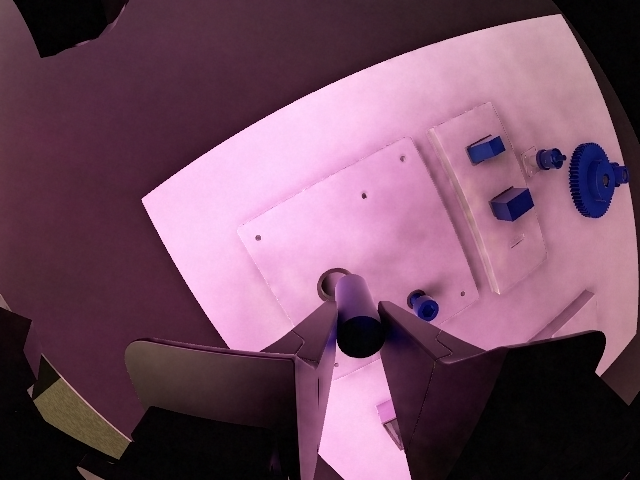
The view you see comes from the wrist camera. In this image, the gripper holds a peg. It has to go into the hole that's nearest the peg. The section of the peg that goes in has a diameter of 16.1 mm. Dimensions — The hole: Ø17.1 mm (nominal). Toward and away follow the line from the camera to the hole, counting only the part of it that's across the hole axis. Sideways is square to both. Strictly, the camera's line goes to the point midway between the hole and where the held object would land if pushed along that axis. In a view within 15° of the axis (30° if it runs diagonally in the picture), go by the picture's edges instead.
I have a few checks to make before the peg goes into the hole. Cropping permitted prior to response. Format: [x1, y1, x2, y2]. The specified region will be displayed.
[290, 210, 420, 340]
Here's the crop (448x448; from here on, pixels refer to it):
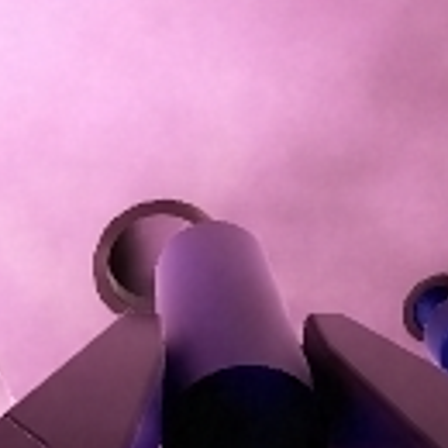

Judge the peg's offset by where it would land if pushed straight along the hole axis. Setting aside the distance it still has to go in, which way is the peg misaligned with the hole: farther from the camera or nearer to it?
Nearer

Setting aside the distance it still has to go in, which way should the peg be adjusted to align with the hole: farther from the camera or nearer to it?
Farther

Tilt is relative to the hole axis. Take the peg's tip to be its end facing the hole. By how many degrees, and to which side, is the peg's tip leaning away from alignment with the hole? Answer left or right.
4 degrees, right
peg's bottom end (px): (212, 274)
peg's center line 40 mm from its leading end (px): (238, 400)
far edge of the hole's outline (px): (178, 312)
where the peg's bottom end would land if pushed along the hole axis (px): (193, 233)
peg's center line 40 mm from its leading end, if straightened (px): (267, 393)
